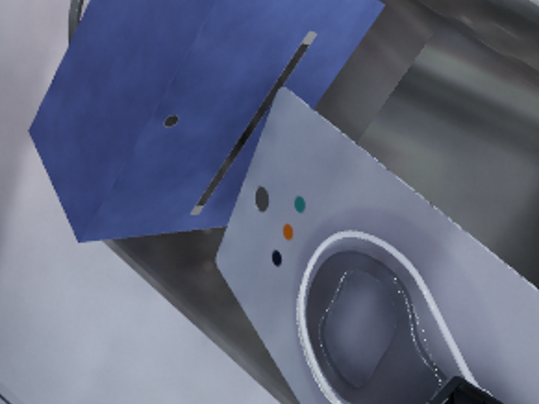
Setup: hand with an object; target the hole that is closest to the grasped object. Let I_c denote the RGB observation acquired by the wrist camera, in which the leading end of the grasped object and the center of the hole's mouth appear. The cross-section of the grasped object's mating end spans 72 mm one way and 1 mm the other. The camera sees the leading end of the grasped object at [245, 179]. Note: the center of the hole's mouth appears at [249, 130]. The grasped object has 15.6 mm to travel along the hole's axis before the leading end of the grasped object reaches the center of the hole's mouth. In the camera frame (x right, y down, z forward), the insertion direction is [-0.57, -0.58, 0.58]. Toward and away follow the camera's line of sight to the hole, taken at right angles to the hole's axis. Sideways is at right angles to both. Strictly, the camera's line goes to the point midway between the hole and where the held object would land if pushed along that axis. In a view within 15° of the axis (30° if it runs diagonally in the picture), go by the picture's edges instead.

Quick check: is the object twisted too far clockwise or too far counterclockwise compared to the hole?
counterclockwise

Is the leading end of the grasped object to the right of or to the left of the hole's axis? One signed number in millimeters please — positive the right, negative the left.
-12.0

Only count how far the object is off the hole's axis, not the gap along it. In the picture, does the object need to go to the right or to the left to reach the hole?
It needs to go to the right.

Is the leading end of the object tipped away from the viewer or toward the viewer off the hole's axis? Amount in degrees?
13 degrees away

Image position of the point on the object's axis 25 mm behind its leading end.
[285, 227]

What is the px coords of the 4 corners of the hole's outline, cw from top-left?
[302, 42], [309, 45], [203, 205], [195, 206]

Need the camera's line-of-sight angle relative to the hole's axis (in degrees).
57

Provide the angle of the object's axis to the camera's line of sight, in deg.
48

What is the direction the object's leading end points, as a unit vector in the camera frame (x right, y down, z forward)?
[-0.50, -0.45, 0.74]

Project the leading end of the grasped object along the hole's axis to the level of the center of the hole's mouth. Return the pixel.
[221, 149]

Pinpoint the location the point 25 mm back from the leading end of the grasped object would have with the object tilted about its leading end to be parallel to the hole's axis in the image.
[290, 234]
